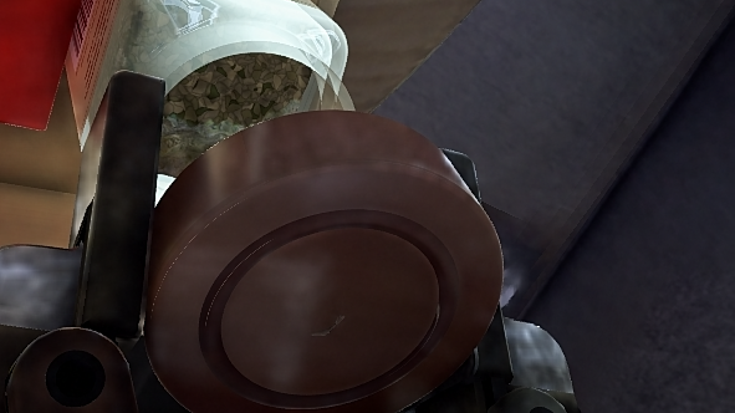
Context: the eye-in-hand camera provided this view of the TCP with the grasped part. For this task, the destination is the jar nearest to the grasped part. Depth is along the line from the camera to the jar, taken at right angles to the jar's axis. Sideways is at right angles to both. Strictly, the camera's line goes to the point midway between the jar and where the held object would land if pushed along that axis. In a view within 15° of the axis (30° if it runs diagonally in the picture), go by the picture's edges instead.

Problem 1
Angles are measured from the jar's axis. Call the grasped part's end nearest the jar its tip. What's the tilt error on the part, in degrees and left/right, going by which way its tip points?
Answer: 8° right
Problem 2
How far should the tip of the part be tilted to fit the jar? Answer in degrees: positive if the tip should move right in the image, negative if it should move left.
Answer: -8°
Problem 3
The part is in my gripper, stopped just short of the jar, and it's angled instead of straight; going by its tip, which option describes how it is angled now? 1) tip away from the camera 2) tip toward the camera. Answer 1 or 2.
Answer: 2
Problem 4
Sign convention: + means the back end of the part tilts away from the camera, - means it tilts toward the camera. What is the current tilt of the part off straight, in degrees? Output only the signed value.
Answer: +3
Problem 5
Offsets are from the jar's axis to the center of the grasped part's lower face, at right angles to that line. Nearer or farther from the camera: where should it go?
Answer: nearer
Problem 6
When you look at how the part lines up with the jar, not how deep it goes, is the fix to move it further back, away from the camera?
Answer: No
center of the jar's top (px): (248, 153)
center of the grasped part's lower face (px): (310, 253)
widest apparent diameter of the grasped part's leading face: 336 px
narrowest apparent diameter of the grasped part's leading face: 252 px
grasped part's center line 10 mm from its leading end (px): (327, 304)
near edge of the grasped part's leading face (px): (235, 130)
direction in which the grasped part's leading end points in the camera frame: [-0.23, -0.52, 0.82]
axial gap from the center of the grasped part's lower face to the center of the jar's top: 30.3 mm
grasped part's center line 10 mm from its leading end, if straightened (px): (335, 296)
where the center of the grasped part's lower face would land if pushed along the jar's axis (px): (252, 155)
